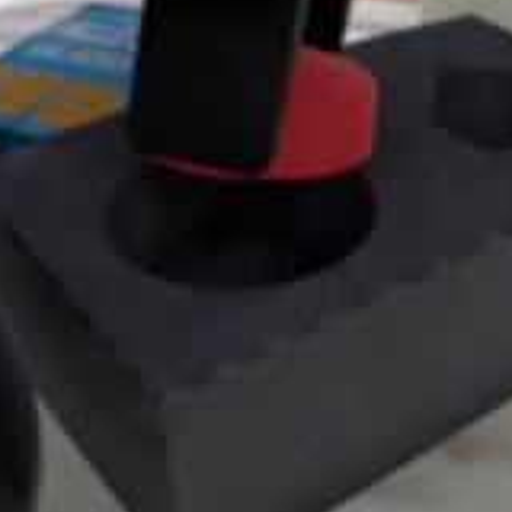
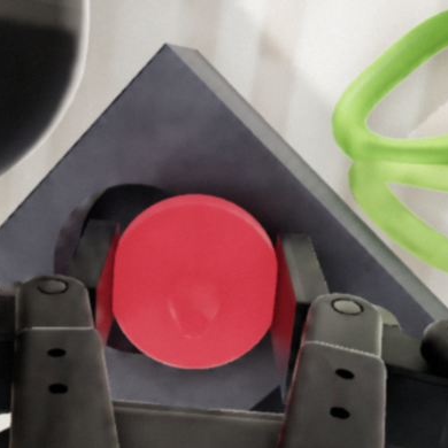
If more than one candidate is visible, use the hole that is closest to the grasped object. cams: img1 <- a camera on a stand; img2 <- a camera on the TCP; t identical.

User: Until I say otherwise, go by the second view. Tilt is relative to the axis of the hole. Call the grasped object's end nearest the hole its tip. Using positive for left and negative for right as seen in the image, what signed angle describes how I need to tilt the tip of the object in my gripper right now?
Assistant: -10°
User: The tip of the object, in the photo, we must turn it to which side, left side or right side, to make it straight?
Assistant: right
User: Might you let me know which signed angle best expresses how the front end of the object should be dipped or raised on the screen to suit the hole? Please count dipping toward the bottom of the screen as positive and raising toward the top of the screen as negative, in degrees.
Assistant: +2°
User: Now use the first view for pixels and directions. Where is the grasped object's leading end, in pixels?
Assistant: (255, 137)
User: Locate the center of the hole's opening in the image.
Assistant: (240, 204)
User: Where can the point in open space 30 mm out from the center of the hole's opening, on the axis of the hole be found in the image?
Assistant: (235, 27)
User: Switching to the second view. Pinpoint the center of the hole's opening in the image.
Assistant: (136, 271)
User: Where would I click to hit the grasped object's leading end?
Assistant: (194, 275)
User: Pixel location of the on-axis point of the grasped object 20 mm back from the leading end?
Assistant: (194, 302)
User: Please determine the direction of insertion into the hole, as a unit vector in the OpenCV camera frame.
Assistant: [0.22, -0.24, 0.94]
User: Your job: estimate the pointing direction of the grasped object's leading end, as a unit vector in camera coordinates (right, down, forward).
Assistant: [0.05, -0.28, 0.96]
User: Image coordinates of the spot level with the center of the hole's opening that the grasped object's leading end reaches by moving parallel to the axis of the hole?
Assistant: (197, 272)
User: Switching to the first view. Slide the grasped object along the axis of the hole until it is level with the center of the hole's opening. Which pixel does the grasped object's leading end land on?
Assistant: (255, 157)
